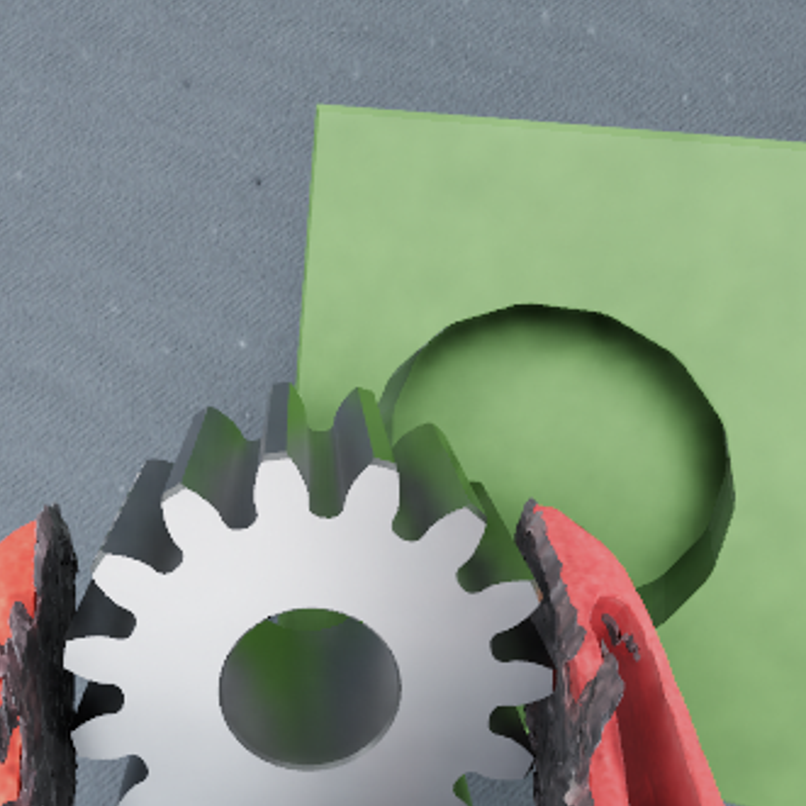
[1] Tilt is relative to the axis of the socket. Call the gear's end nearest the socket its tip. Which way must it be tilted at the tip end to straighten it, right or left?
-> right
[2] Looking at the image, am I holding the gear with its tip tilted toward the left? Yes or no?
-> Yes
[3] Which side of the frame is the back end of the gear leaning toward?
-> Right
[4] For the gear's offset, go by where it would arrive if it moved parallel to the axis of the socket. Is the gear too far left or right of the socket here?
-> left
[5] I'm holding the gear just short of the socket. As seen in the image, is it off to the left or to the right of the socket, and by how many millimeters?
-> To the left, 22.6 mm
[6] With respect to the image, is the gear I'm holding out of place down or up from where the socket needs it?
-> down
